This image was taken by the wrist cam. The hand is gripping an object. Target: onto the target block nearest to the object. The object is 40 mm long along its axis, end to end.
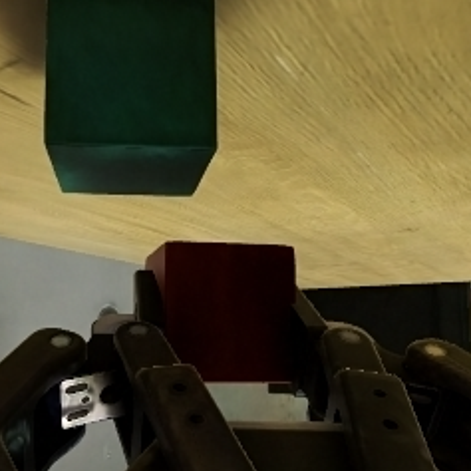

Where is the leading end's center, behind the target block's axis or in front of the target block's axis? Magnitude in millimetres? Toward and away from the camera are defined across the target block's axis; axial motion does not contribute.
in front, 2 mm

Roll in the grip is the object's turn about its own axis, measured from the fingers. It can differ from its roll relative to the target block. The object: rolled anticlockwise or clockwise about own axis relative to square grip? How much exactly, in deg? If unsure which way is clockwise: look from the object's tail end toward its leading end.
clockwise, 5.5°

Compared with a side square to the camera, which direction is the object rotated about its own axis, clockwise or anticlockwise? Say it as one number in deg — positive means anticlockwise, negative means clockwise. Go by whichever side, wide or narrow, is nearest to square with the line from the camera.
-16.0

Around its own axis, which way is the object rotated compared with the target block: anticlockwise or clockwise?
clockwise

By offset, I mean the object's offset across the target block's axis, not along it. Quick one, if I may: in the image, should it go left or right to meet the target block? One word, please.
left

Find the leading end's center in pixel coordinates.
(212, 251)

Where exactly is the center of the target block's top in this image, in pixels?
(129, 175)

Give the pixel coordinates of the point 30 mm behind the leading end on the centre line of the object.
(212, 346)

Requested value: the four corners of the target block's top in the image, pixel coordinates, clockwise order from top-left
(42, 146), (219, 150), (193, 197), (61, 194)

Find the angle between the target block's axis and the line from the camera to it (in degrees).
72.3°

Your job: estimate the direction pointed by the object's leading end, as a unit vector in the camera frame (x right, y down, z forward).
[0.01, -0.99, 0.10]

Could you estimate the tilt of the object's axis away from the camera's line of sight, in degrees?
81.1°

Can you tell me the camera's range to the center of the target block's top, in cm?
17.6 cm

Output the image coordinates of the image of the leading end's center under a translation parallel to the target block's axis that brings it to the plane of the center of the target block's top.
(212, 173)

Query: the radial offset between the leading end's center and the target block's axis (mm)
27 mm
